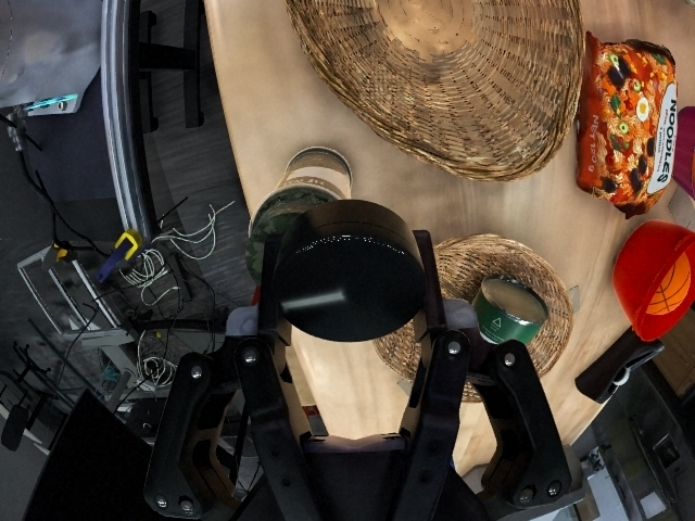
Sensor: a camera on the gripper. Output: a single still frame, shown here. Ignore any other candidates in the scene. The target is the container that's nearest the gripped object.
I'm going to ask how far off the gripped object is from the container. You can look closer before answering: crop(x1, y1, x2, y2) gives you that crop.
crop(160, 70, 530, 440)
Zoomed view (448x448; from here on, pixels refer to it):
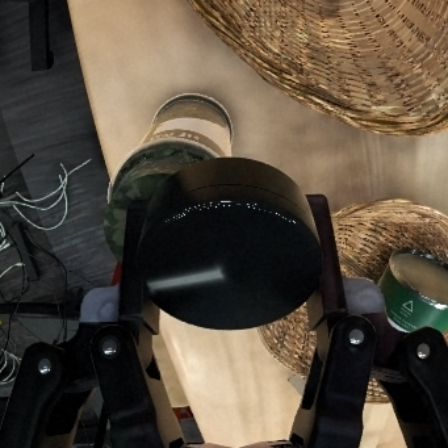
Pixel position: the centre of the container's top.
(165, 233)
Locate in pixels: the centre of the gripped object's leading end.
(229, 229)
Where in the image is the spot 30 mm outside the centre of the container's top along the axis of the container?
(151, 294)
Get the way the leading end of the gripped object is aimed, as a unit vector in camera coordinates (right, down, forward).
[0.00, -0.64, 0.77]
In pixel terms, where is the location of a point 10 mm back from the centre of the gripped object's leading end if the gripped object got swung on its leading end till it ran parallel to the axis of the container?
(229, 248)
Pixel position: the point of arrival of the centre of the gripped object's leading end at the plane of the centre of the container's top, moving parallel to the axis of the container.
(228, 221)
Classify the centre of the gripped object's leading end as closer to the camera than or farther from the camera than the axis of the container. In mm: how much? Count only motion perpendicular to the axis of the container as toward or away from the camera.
7.1 mm closer
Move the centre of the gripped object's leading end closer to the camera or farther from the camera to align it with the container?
farther
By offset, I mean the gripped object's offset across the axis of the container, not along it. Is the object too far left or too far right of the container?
right
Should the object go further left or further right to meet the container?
left
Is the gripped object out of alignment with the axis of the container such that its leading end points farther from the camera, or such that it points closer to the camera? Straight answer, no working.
closer
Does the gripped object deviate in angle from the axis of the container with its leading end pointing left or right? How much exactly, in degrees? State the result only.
1 deg left
